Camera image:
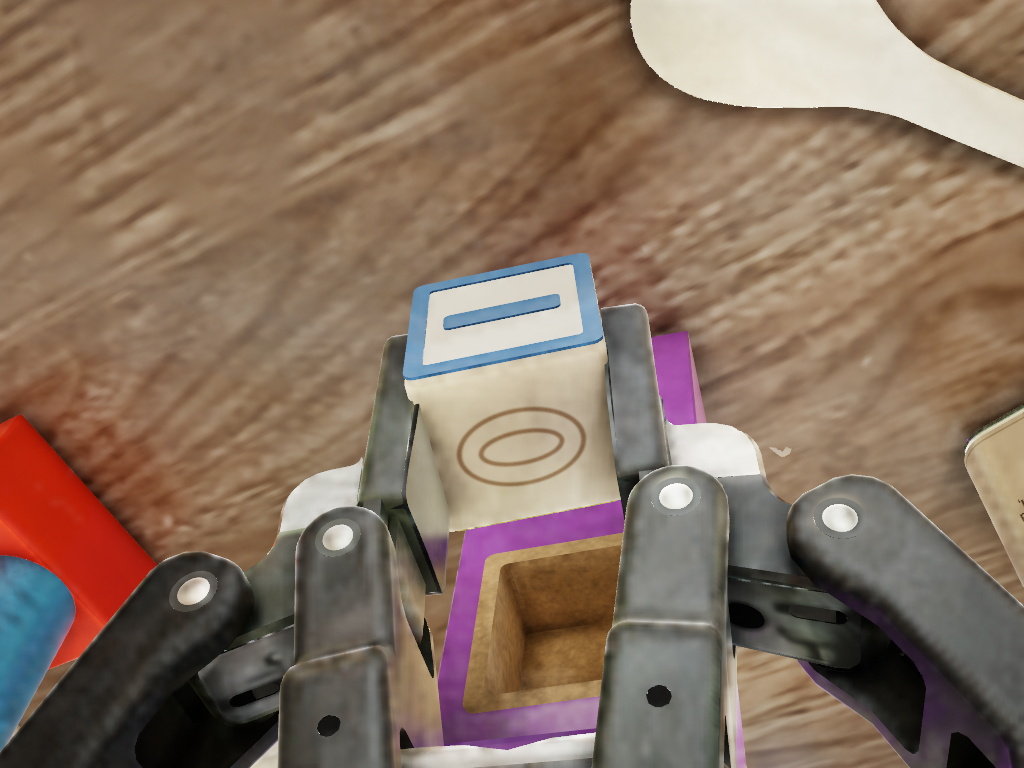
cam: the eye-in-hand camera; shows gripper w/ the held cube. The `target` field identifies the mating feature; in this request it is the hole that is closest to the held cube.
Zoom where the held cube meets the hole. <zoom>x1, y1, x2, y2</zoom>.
<zoom>280, 158, 890, 768</zoom>
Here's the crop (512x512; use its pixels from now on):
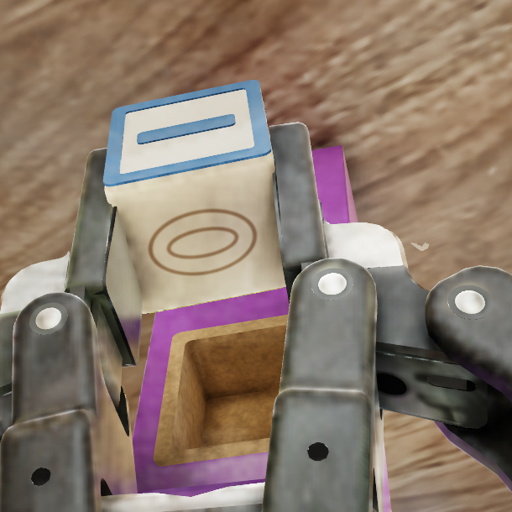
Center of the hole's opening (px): (250, 381)
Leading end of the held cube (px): (213, 258)
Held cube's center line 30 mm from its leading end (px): (182, 128)
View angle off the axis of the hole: 47°
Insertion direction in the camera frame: [0.26, 0.82, 0.51]
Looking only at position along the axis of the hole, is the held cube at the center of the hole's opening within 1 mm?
No
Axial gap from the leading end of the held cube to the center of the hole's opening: 24.0 mm
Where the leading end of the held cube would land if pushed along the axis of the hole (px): (240, 346)
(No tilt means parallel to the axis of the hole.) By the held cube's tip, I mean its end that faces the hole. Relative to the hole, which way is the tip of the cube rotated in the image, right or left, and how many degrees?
Left, 3 degrees
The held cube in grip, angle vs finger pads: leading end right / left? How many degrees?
Right, 1°
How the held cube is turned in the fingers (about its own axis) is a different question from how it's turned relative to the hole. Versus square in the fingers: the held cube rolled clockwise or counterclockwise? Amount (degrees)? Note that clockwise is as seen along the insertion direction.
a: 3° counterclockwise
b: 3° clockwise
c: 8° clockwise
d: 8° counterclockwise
a
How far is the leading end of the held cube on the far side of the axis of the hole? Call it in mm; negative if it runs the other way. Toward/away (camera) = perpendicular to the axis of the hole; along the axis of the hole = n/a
11.2
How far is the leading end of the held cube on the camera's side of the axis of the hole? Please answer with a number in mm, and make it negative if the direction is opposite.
-11.2
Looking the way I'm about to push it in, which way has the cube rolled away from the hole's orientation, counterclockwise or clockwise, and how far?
Counterclockwise, 6°.
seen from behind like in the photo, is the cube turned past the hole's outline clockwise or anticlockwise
anticlockwise
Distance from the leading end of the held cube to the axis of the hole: 11.2 mm
